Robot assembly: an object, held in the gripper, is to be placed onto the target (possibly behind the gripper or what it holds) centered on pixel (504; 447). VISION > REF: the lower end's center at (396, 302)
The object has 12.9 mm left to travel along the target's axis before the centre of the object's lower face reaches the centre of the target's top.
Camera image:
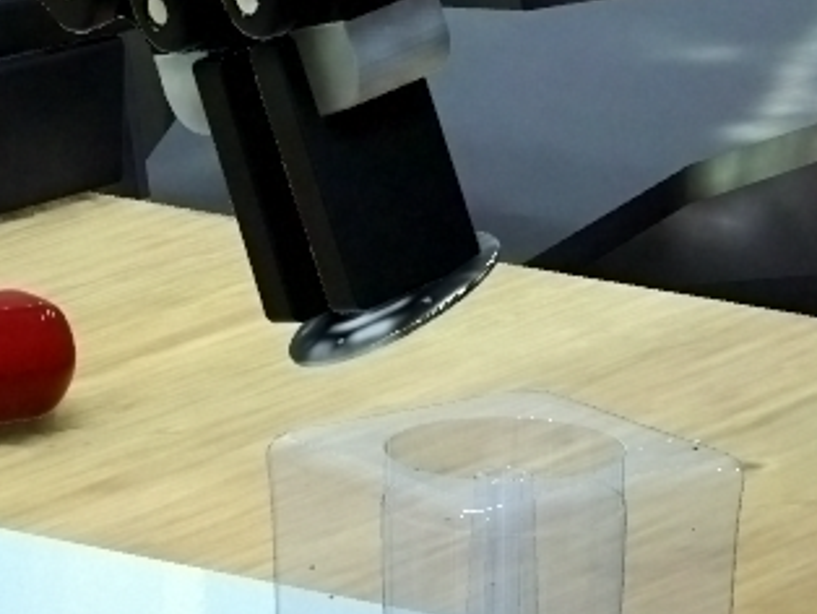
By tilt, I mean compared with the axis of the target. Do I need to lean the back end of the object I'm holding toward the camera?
No.
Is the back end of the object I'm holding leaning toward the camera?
Yes.
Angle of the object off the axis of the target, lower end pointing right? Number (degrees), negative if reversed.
28
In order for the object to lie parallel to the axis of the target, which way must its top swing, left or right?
Right
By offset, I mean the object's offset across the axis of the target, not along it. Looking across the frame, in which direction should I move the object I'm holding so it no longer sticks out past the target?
To the right.
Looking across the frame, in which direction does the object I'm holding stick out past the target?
To the left.
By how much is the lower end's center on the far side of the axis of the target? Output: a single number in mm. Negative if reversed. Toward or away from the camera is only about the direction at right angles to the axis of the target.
24.5
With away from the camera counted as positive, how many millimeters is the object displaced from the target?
24.5 mm
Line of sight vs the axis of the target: 75 degrees
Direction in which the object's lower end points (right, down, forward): [0.48, 0.85, 0.23]
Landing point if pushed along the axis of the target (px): (395, 396)
